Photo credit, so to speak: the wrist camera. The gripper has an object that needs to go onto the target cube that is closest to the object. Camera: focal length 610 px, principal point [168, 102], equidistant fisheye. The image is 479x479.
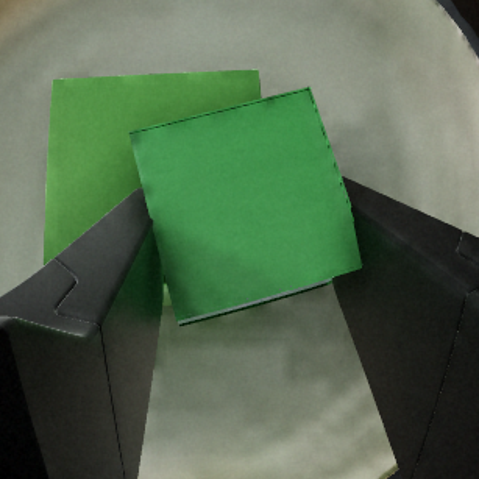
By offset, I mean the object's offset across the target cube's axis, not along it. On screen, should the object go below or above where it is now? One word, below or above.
above

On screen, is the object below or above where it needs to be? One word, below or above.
below

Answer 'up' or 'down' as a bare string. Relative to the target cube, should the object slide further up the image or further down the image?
up

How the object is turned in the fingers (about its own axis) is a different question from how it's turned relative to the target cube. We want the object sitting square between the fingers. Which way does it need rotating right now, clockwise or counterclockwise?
It needs rotating clockwise, by 12°.

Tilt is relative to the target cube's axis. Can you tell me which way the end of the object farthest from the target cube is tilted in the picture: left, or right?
Right

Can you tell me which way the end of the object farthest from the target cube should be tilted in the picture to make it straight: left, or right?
Left

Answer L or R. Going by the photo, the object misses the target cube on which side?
R

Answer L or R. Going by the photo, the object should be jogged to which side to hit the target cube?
L

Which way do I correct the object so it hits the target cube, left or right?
left

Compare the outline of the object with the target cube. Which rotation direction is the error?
Counterclockwise

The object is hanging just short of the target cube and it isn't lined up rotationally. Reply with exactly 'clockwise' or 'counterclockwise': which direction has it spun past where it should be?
counterclockwise

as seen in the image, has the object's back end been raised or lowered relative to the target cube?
it's been lowered.
